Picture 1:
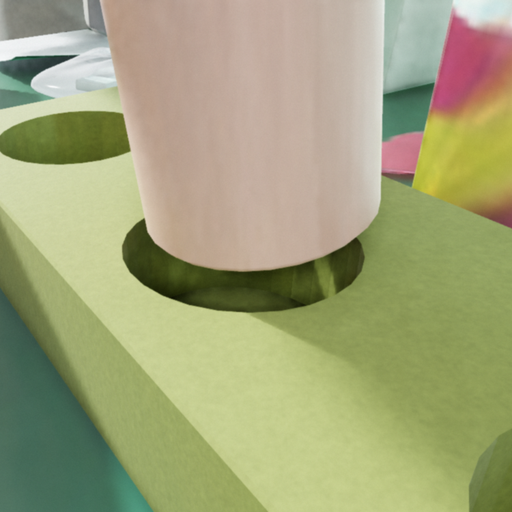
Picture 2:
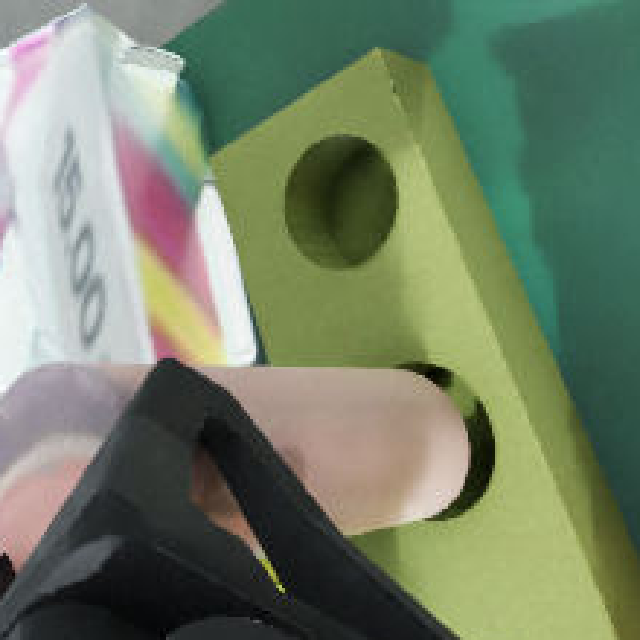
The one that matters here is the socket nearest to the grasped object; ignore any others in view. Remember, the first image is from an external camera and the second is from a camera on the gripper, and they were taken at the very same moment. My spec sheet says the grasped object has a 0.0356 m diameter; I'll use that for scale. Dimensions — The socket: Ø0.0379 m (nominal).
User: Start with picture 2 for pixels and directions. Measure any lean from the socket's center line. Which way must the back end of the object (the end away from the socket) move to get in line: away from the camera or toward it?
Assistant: Away from the camera
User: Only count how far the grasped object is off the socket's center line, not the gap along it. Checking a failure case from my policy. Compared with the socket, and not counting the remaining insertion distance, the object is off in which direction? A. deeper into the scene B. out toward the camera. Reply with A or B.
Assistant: A
